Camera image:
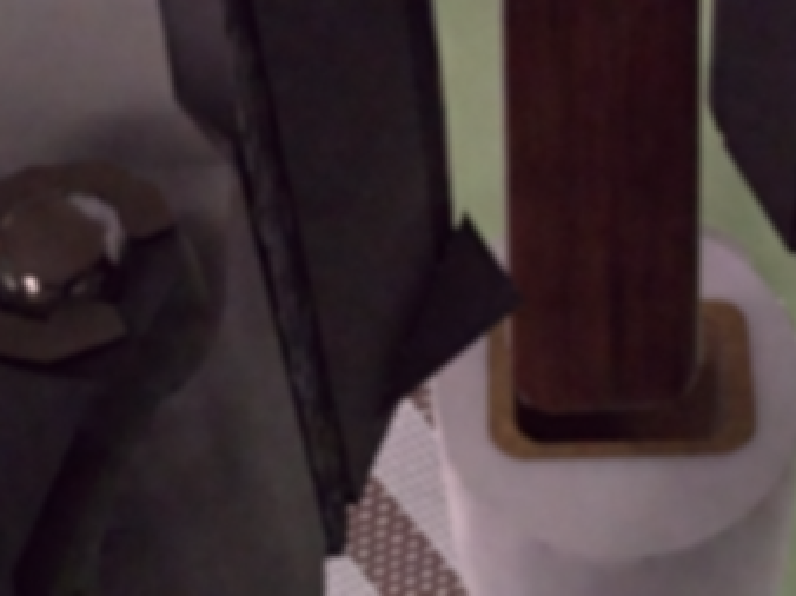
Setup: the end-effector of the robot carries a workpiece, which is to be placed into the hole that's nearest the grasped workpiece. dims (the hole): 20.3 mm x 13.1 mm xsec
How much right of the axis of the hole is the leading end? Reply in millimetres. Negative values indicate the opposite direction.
-1.5
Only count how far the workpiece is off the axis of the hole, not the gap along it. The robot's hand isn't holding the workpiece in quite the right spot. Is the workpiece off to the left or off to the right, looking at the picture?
It's off to the left.
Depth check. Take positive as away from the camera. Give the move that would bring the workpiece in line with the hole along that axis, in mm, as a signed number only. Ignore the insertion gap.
+8.1
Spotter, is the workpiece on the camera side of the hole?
Yes
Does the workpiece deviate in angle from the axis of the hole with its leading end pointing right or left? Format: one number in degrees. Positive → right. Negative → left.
0
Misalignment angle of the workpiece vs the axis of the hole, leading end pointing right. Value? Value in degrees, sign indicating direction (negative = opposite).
0
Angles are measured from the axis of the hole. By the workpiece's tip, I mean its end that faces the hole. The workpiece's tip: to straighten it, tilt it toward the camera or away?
Away, by 8°.
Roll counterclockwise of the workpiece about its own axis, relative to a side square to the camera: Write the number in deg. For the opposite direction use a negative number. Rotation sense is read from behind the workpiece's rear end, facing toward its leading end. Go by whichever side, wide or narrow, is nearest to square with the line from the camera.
4
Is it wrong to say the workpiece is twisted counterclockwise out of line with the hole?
No
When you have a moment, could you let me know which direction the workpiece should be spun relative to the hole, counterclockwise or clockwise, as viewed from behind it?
Clockwise
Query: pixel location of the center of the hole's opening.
(619, 377)
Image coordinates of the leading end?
(602, 374)
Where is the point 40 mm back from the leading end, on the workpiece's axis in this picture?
(599, 47)
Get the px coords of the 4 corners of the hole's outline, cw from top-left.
(512, 319), (721, 312), (732, 439), (513, 445)
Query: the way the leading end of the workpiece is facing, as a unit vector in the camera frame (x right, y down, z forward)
[0.03, 0.74, 0.67]
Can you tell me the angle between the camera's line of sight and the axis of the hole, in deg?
27°
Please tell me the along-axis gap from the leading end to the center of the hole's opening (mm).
16.5 mm
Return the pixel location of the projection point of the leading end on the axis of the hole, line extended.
(618, 290)
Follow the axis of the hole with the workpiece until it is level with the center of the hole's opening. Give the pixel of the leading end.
(604, 458)
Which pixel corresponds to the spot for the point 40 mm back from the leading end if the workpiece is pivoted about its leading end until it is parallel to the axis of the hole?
(596, 110)
